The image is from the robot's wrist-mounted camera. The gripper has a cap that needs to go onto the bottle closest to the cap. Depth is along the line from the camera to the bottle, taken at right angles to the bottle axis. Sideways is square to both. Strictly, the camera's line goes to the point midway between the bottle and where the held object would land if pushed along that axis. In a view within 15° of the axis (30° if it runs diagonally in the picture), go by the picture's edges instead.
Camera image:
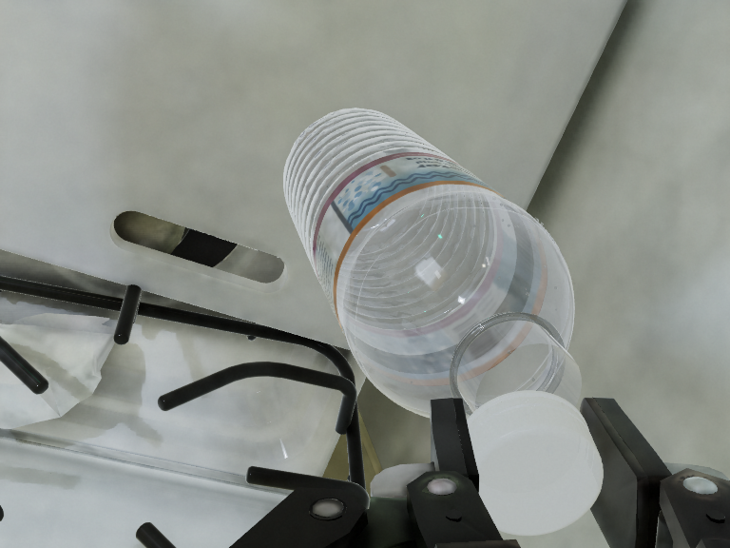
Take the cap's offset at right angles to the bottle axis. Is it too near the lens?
No
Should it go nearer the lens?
Yes
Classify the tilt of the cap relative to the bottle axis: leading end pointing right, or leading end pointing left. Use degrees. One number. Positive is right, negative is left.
11
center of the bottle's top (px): (510, 370)
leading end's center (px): (522, 446)
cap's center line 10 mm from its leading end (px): (533, 477)
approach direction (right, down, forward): [-0.22, -0.36, 0.91]
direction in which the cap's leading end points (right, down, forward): [-0.02, -0.41, 0.91]
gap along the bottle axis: 15 mm
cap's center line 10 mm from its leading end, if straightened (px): (542, 475)
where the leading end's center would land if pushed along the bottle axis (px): (495, 408)
